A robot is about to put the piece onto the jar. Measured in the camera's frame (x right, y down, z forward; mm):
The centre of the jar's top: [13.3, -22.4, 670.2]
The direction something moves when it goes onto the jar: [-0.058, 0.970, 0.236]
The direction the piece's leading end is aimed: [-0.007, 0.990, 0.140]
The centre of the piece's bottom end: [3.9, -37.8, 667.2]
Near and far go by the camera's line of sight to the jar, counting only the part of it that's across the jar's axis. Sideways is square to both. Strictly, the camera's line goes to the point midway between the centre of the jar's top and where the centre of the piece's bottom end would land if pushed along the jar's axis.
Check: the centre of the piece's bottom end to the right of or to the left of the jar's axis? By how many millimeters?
10.3 mm left

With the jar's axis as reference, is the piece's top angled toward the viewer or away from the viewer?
away

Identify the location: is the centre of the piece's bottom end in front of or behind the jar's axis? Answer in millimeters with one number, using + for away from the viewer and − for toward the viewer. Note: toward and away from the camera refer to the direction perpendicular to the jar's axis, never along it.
+0.5

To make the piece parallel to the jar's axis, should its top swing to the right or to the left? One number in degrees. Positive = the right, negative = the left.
+3
